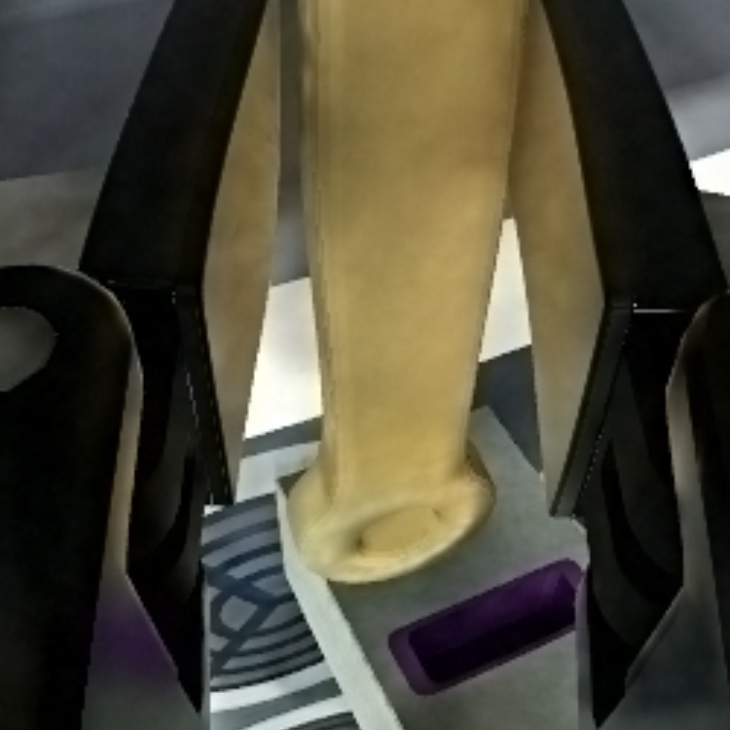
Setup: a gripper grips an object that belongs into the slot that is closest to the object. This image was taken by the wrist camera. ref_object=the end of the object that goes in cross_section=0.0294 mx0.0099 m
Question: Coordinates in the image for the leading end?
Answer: (389, 554)
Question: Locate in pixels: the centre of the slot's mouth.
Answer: (499, 624)
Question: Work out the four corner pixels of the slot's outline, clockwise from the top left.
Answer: (402, 632), (558, 565), (592, 614), (433, 686)
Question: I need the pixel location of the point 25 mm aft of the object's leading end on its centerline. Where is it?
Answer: (393, 468)
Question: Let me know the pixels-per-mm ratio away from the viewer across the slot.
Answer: 4.9
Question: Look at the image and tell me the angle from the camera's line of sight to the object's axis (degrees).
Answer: 28
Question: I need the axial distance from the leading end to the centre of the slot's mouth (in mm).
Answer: 22.3
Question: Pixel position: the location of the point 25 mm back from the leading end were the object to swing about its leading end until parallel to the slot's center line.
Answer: (394, 462)
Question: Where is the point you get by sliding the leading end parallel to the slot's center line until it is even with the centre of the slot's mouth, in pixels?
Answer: (386, 617)
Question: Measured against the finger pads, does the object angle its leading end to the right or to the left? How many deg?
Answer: 1° right
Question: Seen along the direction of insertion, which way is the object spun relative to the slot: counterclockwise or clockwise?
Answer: It's spun clockwise.
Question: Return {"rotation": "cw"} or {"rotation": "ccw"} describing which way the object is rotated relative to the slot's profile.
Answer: {"rotation": "cw"}
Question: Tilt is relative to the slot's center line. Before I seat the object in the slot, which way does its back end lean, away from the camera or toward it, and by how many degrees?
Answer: Toward the camera, by 2 degrees.
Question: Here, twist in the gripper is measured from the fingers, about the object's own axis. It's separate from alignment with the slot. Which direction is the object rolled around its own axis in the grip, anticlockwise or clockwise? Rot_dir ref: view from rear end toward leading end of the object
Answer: Anticlockwise
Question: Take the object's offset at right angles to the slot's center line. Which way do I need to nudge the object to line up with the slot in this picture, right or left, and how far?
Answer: Right, 19.5 mm
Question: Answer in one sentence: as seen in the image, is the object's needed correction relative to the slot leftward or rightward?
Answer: Its needed correction is rightward.
